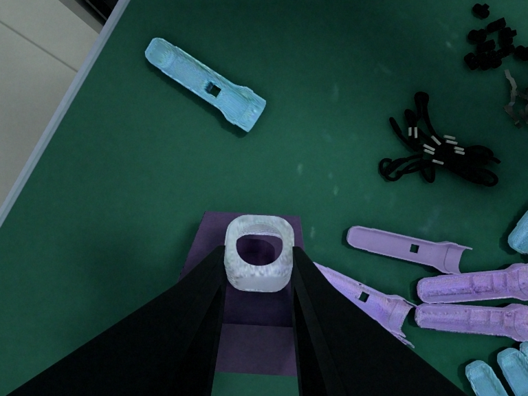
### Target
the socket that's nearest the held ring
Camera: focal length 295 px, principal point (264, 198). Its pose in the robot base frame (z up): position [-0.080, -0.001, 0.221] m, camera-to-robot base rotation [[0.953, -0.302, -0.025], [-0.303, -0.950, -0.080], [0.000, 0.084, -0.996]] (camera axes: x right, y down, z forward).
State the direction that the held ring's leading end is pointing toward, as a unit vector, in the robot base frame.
[-0.21, -0.62, -0.76]
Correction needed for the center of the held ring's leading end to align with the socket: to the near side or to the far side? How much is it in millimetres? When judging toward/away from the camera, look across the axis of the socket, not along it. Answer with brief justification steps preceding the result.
Leading end at (259, 260), socket at (244, 257)
Gap along the axis ≈ 11.3 mm
Pushed straight in, it lands at (258, 280)
Its miss has a component of 22.6 px to the near side
Scale that way ≈ 1.54 px/mm
Offset = 22.6 / 1.54 = 14.7 mm
Answer: 14.7 mm to the far side
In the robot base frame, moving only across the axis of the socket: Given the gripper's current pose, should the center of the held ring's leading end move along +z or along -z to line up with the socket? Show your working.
Move right ≈ -6.5 mm, along [0.94, -0.33, -0.03]
Move to the far side ≈ 14.6 mm, along [0.11, 0.41, -0.91]
z: -6.5 × -0.03 + 14.6 × -0.91 = -13.1 mm
Answer: -z
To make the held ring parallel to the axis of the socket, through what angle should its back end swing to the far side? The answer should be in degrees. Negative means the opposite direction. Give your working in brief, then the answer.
If it were straight, the held ring would be seen about 48° from end-on
It's seen about 24° from end-on
Its back end leans 48 - 24 = 24° to the near side, so its leading end points to the far side
Answer: 24
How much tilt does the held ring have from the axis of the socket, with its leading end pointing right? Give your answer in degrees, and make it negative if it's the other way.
2
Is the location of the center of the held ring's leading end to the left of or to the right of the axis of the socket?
Right
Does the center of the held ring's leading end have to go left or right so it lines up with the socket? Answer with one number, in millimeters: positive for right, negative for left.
-6.5
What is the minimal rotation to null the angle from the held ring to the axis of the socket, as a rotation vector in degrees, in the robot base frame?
[-23, 9, -1]
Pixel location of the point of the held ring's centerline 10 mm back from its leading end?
(259, 249)
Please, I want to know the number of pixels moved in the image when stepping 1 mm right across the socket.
2.1
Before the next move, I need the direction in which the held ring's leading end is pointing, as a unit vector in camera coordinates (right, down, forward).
[-0.02, 0.59, 0.81]
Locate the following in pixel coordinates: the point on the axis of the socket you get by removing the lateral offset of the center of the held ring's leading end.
(244, 238)
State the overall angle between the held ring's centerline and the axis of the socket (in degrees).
24
